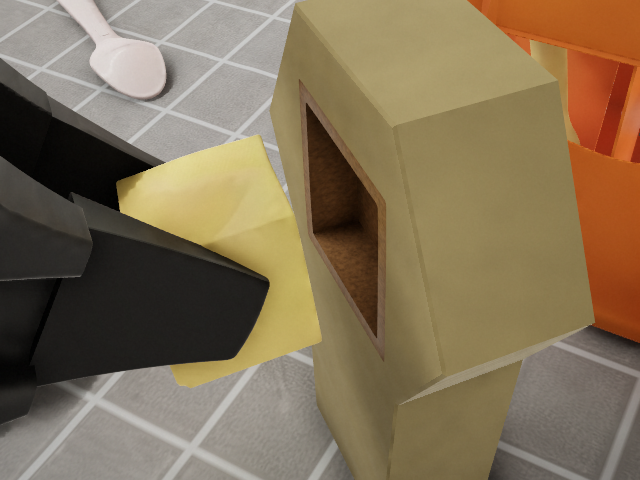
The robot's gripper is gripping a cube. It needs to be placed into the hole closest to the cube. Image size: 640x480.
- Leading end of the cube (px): (294, 234)
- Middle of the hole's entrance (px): (341, 220)
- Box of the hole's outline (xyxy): [305, 101, 379, 339]
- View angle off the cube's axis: 86.7°
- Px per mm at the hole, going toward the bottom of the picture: 4.4
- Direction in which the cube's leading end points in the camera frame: [0.95, -0.31, 0.08]
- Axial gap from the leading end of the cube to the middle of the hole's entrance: 11.5 mm
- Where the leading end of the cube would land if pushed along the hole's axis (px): (340, 220)

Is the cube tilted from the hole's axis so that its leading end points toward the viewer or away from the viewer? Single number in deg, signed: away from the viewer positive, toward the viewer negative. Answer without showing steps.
-10.2

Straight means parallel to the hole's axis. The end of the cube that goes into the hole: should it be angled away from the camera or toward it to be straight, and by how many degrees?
Away from the camera, 10.2°

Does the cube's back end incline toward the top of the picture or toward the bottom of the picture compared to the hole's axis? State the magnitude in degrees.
Down, 1.1°

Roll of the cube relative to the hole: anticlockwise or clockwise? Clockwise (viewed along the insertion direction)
Anticlockwise
